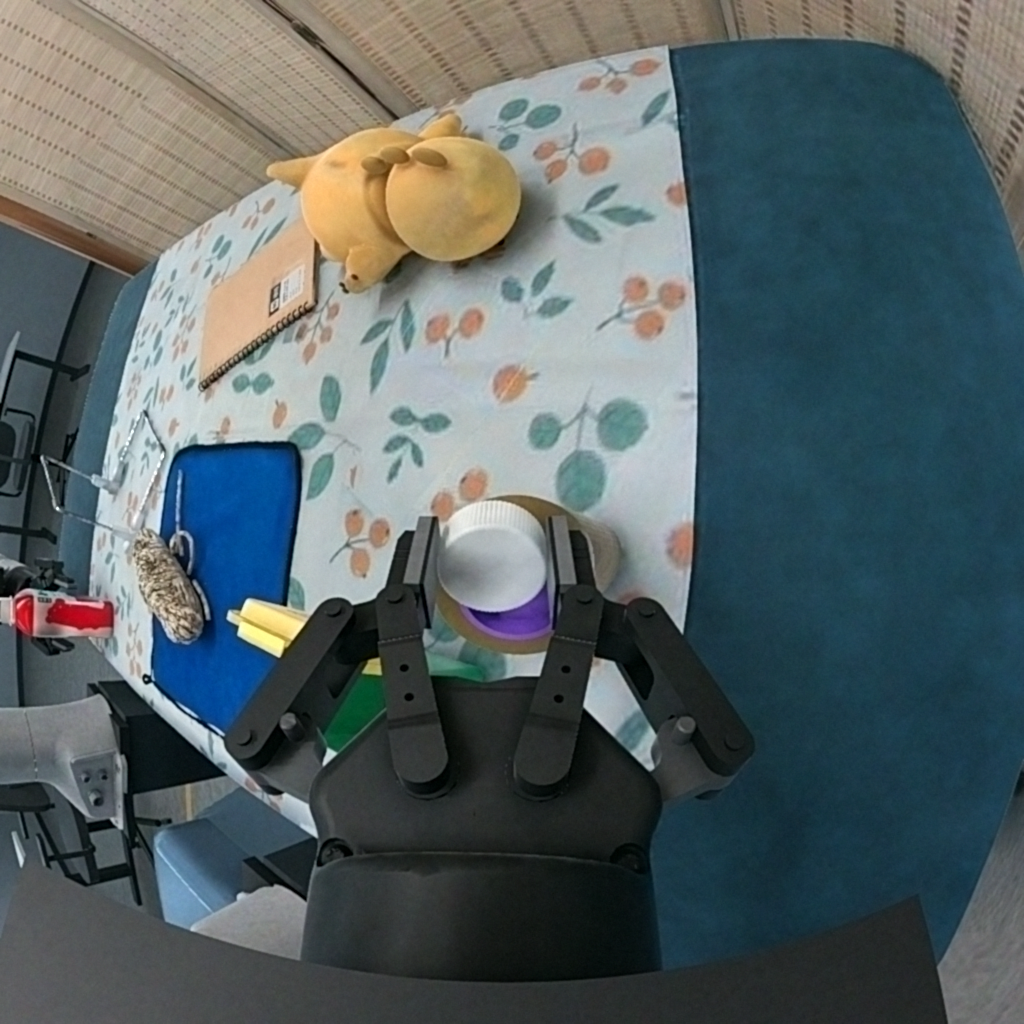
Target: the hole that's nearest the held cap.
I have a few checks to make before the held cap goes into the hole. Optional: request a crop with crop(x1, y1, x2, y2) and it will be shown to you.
crop(360, 340, 750, 730)
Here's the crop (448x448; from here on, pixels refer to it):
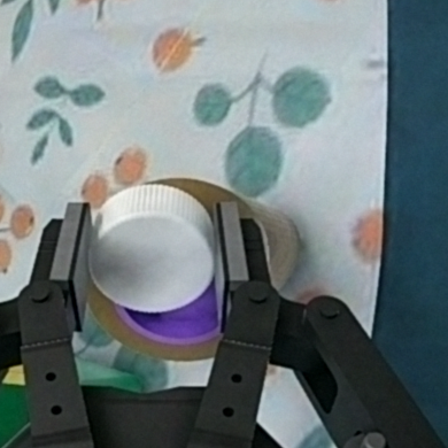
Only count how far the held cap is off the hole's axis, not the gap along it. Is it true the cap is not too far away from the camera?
Yes
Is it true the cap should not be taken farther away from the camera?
No
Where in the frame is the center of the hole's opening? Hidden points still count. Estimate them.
(175, 298)
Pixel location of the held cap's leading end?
(153, 236)
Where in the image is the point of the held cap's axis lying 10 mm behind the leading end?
(152, 254)
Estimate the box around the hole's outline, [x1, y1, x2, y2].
[120, 252, 232, 338]
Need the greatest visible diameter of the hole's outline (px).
113
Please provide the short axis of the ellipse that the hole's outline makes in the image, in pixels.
84
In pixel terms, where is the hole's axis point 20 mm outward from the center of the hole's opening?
(169, 336)
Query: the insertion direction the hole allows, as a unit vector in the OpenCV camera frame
[0.10, -0.51, 0.85]
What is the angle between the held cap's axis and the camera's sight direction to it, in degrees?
35.6
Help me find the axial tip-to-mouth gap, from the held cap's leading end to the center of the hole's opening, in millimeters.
2.5
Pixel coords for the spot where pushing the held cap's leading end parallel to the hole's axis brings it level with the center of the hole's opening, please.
(154, 232)
